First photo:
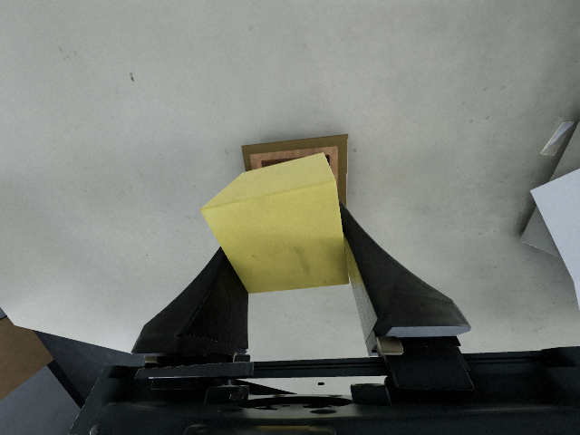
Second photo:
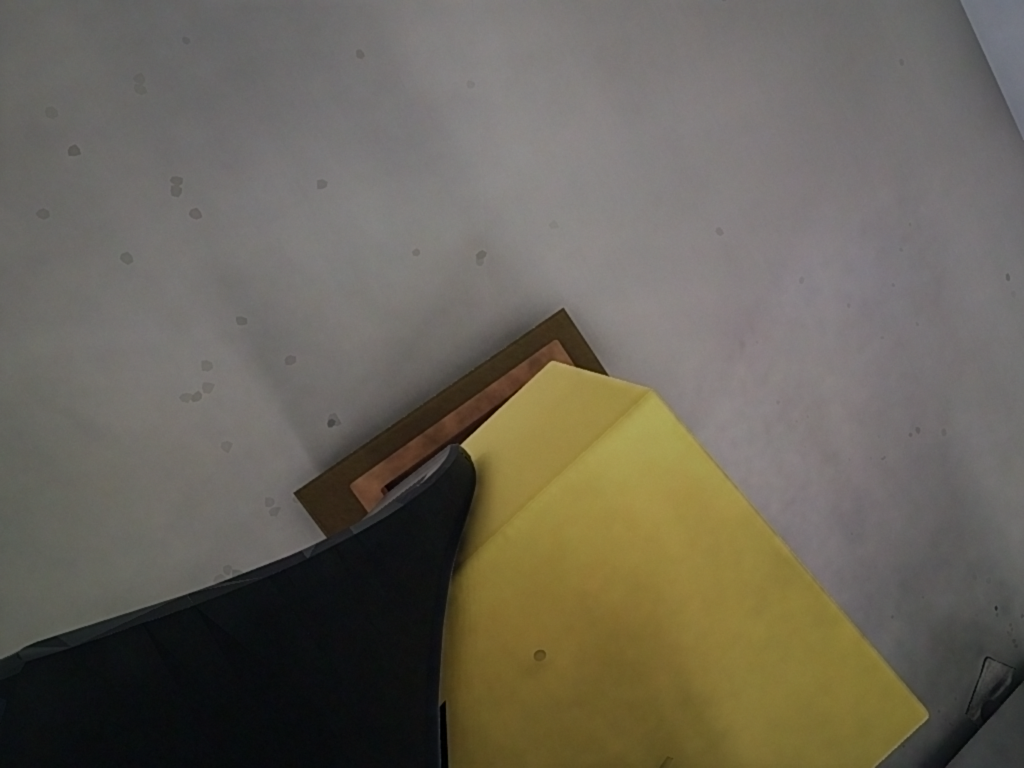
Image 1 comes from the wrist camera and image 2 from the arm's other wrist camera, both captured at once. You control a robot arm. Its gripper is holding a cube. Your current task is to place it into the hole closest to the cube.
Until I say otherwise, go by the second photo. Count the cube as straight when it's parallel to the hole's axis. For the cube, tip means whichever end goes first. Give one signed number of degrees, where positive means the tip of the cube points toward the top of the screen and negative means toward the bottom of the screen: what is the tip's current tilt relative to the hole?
9

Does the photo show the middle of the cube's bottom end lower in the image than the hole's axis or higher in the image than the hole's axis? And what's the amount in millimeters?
lower, 0.5 mm

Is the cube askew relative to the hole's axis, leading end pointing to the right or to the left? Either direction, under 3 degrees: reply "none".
right

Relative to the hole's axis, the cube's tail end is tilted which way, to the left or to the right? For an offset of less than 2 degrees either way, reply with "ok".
left

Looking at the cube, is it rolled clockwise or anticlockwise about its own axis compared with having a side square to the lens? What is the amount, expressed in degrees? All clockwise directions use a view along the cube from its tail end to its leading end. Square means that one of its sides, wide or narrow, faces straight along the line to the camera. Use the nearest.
anticlockwise, 21 degrees

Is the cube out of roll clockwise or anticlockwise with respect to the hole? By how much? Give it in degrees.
anticlockwise, 8 degrees

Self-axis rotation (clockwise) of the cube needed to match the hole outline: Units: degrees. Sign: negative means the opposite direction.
8
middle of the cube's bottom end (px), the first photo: (291, 200)
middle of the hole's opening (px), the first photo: (294, 194)
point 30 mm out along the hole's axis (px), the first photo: (288, 203)
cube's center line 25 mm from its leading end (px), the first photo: (288, 216)
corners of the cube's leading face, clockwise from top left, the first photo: (242, 172), (323, 151), (335, 225), (267, 236)
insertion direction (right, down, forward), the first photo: [0.17, -0.34, 0.92]
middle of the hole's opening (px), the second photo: (529, 509)
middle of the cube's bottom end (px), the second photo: (543, 527)
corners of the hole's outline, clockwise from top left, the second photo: (379, 489), (552, 364), (661, 526), (505, 662)
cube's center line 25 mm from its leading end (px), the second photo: (565, 582)
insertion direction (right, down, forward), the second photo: [-0.21, 0.05, 0.98]
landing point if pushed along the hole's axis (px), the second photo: (526, 511)
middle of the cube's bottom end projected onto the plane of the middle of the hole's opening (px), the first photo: (294, 195)
